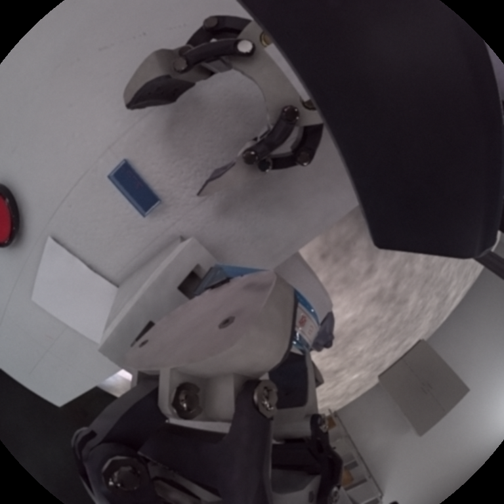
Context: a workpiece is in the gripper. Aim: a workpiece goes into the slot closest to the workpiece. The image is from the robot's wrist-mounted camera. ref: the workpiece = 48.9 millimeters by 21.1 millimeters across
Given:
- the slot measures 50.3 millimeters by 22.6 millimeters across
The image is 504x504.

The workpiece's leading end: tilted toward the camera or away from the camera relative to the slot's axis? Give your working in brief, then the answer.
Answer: If it were straight, the workpiece would be seen about 28° from end-on
It's seen about 33° from end-on
Its tail end leans 33 - 28 = 5° away from the camera, so its leading end points toward the camera
So: Toward

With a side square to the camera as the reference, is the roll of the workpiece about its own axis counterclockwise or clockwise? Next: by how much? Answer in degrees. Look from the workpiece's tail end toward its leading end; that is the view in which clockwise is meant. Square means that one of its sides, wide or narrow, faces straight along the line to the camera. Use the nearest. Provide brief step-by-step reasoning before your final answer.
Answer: Across its leading end, its midline runs from [221, 314] to [237, 290]
Square to the camera, that would run from [225, 316] to [233, 288]
So it's rolled about 20° clockwise
So: Clockwise, 20°

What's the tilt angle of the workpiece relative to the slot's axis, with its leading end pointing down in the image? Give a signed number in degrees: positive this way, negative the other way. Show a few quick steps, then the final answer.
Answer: Leading end at [229, 302]
50 mm back along its center line: [292, 318]
If it were straight, that would be at [286, 314]
The difference has a component of 2.9 px down in the image
At about 2.39 px/mm, that's 2.9 / 2.39 = 1.2 mm
Its tail end leans asin(1.2 / 50) = 1° that way, so its leading end points up in the image
So: -1

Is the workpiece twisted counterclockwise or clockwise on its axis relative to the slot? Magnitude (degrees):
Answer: Counterclockwise, 4°
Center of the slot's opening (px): [213, 299]
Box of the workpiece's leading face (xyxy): [192, 266, 260, 333]
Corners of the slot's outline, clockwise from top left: [198, 262], [245, 308], [228, 332], [176, 288]
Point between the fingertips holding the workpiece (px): [265, 310]
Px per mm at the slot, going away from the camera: 1.3
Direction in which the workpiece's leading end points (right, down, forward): [-0.60, 0.04, 0.80]
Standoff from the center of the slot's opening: 24.6 mm
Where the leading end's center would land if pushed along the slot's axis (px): [213, 298]
